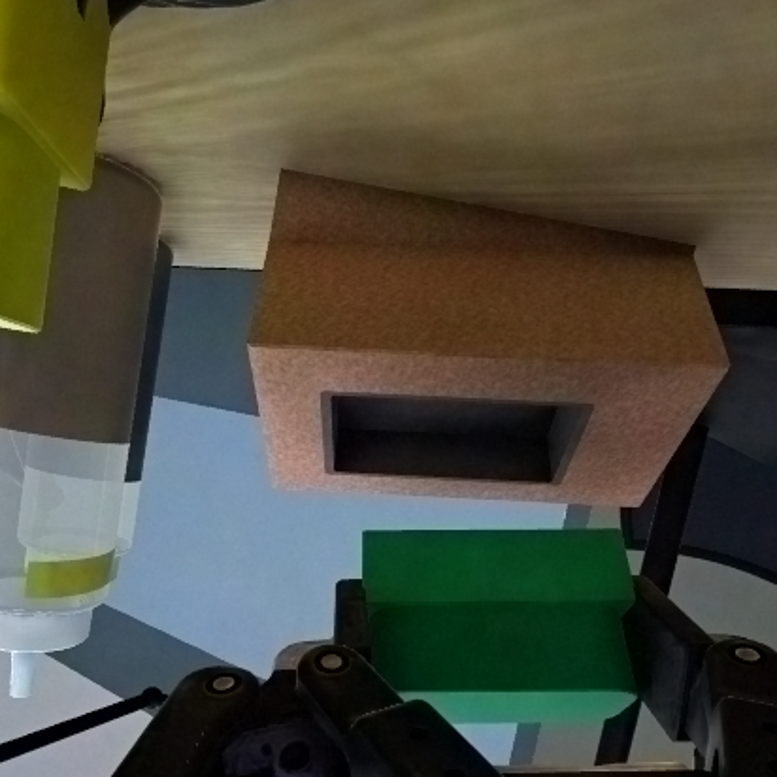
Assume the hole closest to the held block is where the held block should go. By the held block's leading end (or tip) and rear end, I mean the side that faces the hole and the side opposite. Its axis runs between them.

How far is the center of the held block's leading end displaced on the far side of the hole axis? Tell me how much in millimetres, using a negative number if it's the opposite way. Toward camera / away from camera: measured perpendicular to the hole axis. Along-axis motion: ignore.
9.8
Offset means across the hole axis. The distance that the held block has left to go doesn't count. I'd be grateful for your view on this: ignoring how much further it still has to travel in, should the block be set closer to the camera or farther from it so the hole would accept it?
closer
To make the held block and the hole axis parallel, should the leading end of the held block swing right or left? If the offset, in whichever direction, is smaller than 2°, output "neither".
right
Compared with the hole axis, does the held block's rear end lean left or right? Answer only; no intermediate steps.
right
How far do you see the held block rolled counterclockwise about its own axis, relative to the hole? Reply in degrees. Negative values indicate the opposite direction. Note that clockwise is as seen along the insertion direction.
1
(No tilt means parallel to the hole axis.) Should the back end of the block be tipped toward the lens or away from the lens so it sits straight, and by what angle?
Toward the lens, 3°
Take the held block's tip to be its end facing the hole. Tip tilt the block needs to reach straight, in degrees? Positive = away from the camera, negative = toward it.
+3°
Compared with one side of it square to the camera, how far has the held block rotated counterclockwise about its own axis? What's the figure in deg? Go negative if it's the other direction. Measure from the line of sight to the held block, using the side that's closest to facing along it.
-11
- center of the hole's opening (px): [449, 442]
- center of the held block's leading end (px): [482, 559]
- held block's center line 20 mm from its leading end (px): [490, 631]
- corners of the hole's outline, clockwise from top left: [330, 395], [583, 407], [551, 482], [334, 471]
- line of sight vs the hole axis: 51°
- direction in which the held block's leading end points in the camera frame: [-0.01, -0.86, 0.51]
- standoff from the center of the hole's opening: 31.8 mm
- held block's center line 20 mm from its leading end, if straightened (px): [485, 630]
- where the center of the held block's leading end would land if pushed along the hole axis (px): [477, 462]
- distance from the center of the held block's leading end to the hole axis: 12.5 mm
